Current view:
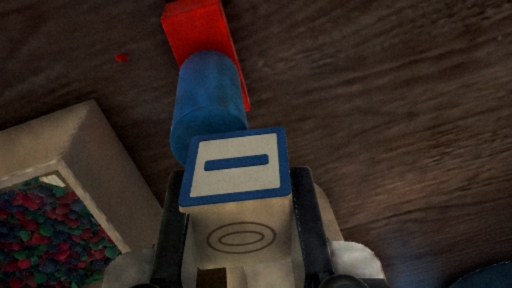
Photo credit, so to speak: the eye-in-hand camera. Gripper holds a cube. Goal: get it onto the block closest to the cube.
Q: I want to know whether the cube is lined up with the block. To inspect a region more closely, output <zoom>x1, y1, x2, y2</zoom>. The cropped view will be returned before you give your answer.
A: <zoom>190, 48, 430, 288</zoom>
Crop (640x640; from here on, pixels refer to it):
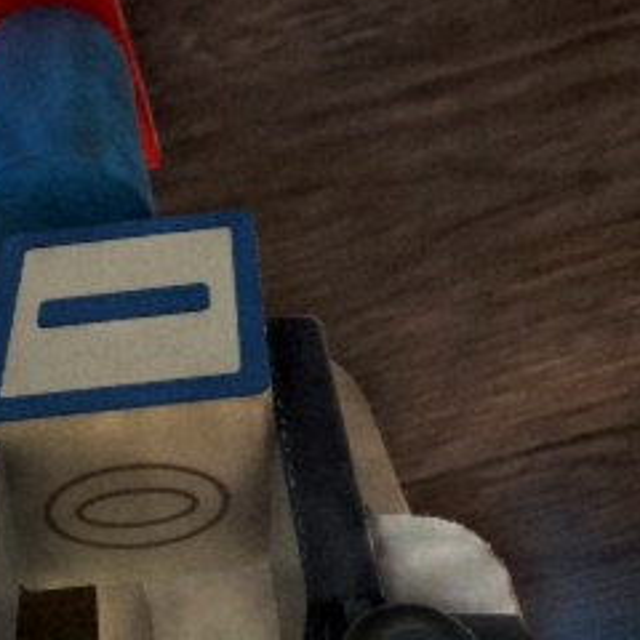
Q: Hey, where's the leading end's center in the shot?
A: (142, 314)
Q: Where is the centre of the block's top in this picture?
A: (54, 254)
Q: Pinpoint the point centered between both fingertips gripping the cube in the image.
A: (135, 372)
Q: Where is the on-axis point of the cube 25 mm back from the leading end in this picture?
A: (145, 473)
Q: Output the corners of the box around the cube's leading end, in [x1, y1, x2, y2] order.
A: [2, 206, 262, 407]
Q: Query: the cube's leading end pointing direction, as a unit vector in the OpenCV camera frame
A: [-0.04, -0.64, 0.77]
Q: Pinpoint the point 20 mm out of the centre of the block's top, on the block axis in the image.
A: (55, 343)
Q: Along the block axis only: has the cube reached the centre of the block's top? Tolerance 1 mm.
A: no
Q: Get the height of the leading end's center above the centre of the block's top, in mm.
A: 15.4 mm
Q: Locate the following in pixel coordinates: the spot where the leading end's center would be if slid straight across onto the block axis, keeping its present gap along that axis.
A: (55, 321)
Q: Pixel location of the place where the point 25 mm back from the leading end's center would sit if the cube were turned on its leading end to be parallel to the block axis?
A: (160, 453)
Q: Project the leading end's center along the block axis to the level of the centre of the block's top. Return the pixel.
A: (133, 249)
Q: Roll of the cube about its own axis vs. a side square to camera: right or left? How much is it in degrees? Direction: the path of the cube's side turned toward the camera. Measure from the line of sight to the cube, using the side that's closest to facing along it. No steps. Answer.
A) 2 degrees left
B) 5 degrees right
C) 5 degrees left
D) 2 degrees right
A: C
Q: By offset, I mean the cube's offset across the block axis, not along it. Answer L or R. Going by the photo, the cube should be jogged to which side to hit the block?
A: L
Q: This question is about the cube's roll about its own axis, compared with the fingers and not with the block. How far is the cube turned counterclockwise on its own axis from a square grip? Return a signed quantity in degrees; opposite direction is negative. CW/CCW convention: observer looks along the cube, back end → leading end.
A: 5
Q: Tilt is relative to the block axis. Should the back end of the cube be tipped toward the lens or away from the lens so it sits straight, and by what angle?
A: Toward the lens, 7°
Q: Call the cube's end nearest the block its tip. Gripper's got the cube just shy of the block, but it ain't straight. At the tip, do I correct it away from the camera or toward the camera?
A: Away
